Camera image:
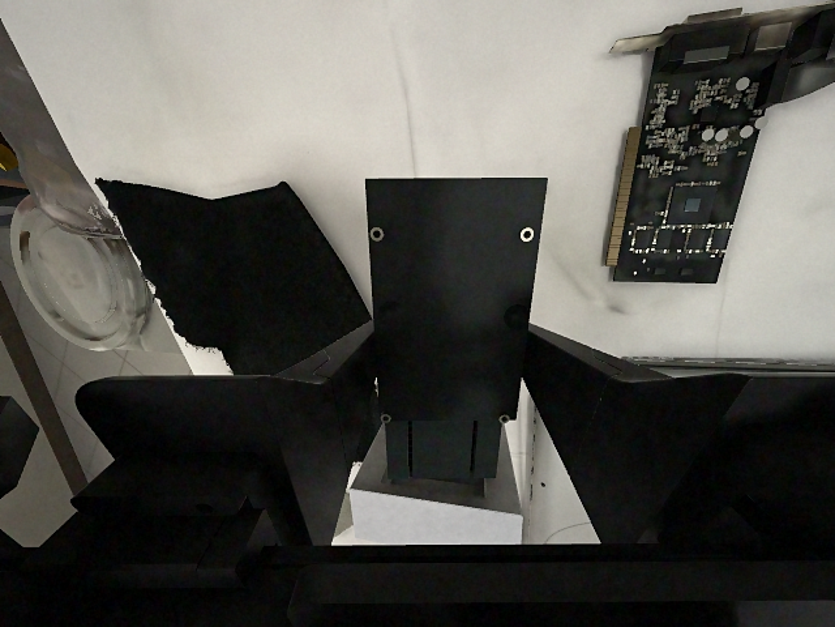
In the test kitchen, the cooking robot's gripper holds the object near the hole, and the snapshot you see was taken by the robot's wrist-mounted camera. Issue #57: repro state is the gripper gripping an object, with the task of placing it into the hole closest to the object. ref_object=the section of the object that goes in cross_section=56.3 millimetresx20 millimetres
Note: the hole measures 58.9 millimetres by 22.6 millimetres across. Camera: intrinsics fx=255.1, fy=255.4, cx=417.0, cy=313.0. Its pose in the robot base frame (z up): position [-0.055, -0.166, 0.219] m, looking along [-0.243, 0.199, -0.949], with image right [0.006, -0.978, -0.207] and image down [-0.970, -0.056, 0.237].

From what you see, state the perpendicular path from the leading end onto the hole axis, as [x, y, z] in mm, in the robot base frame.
[-0.2, 4.4, -4.5]
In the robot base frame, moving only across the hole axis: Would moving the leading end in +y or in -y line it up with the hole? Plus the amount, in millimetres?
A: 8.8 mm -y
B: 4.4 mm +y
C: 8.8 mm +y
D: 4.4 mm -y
B
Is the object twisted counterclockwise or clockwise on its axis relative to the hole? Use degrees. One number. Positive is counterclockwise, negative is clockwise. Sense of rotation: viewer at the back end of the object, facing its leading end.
12
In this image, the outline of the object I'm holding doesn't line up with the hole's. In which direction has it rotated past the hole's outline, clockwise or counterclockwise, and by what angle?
Counterclockwise, 12°.
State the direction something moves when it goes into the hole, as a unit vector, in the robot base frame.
[-1.00, -0.05, 0.00]
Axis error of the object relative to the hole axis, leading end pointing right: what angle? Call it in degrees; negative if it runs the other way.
-2
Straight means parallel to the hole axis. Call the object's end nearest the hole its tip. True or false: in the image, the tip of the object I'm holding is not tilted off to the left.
False
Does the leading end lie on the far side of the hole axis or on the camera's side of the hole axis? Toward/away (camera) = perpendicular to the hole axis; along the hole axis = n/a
Camera's side
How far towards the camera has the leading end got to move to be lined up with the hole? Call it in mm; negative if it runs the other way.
-5.1
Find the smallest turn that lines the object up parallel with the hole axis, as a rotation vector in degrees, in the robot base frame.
[0, 3, 3]
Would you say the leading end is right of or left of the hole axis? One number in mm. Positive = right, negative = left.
3.6
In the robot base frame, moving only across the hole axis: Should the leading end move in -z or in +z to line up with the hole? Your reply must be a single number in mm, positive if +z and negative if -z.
-4.5
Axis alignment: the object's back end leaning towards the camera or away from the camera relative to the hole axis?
Towards
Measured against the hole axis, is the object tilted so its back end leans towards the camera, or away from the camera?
Towards
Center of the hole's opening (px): (434,472)
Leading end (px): (440,462)
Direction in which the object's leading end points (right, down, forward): [0.01, 0.95, 0.30]
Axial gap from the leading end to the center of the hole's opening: 12.5 mm
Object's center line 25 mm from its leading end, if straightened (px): (439,423)
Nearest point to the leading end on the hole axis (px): (433,454)
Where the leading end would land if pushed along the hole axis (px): (440,480)
